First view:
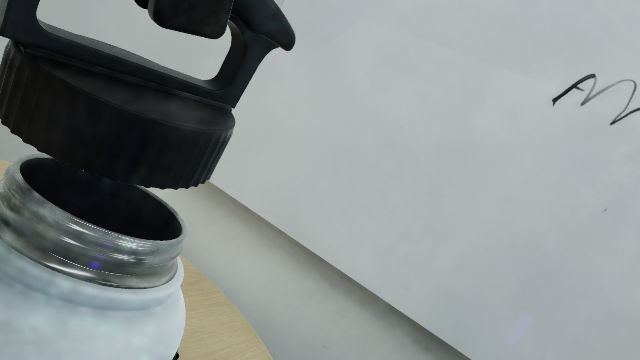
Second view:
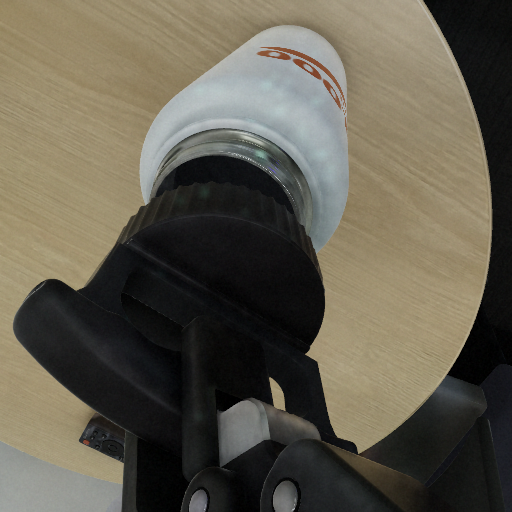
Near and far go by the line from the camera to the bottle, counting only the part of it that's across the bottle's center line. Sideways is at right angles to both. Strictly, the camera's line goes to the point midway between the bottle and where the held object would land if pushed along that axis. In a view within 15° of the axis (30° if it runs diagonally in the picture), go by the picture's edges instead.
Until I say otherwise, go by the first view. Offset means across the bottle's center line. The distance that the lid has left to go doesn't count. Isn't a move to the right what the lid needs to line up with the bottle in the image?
Yes

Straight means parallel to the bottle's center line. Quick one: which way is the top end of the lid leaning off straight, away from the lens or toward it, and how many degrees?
Toward the lens, 9°

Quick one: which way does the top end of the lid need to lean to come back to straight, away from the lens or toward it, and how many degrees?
Away from the lens, 9°

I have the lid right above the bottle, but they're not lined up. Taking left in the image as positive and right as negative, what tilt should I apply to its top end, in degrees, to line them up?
-6°
